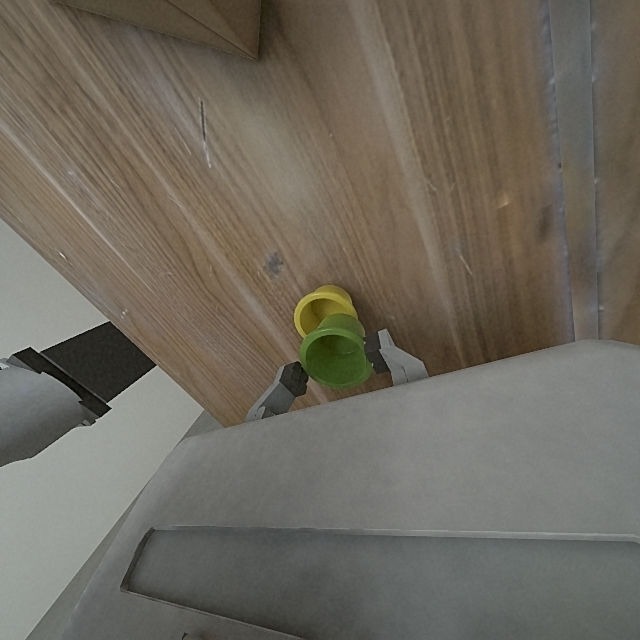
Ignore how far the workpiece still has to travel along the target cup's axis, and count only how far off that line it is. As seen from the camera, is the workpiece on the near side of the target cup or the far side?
far
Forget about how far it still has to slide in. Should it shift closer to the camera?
Yes
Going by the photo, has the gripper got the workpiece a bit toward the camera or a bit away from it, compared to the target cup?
A bit away from the camera, 4.6 mm.
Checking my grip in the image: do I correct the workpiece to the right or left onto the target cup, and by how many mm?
Left, 15.5 mm
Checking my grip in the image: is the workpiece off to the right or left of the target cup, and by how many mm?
Right, 15.5 mm
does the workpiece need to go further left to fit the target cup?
yes
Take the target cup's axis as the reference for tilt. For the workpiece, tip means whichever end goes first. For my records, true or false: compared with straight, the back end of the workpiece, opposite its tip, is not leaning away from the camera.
True
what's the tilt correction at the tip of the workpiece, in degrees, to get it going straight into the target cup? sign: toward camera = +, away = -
+3°
